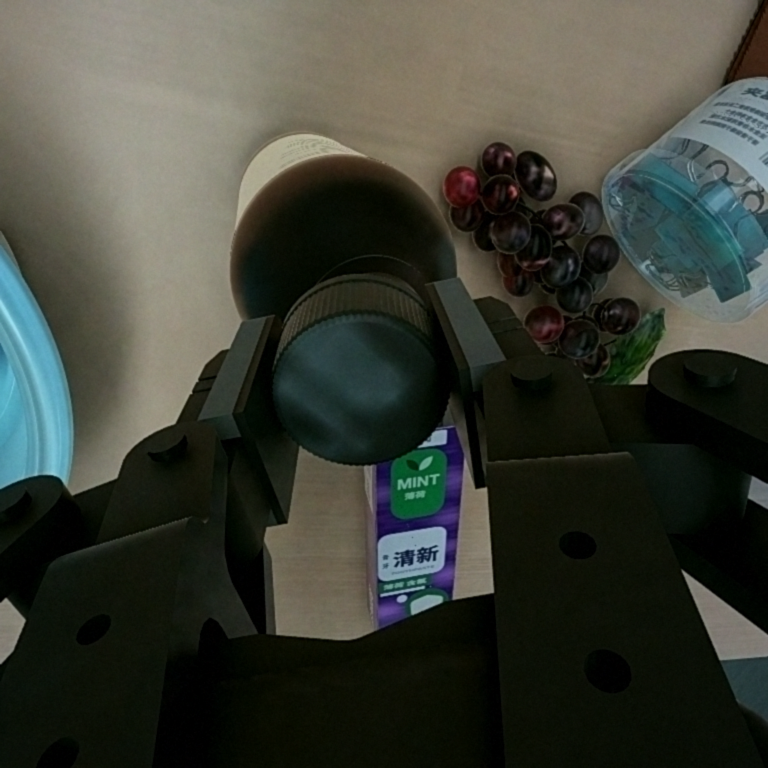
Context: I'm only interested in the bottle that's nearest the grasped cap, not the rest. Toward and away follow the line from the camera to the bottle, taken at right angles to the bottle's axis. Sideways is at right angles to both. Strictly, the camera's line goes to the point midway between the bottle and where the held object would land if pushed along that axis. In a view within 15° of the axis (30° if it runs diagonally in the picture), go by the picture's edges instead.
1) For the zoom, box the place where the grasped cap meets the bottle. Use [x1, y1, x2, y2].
[150, 160, 550, 560]
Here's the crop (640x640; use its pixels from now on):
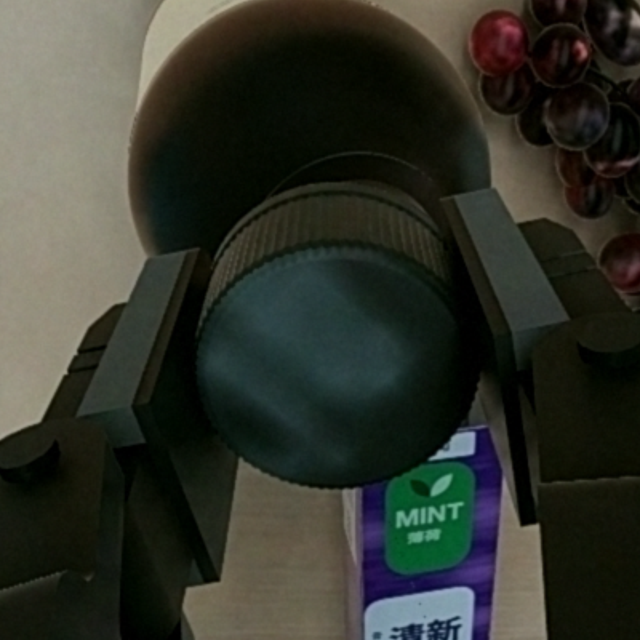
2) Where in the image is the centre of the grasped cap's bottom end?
(336, 305)
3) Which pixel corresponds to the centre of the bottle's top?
(355, 263)
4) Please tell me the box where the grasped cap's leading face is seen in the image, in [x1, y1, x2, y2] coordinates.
[207, 181, 463, 413]
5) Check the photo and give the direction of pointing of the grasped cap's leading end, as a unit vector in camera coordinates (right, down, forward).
[-0.05, -0.49, 0.87]
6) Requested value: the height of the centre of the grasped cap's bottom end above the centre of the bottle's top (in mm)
21
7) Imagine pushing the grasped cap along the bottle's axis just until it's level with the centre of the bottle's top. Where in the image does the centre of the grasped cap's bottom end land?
(309, 245)
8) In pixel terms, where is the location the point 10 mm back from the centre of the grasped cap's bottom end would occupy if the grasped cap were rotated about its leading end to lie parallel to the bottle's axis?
(353, 343)
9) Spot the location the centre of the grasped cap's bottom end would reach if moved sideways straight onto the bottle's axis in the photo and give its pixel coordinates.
(389, 325)
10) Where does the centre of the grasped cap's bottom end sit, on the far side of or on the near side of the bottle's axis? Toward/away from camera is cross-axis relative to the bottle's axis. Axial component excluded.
near side
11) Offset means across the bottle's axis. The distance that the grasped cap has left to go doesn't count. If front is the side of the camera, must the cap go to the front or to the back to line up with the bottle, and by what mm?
To the back, 6 mm.
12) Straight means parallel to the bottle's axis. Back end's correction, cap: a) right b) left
a
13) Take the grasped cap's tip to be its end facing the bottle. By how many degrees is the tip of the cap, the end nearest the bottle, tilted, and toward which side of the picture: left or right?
10° to the right
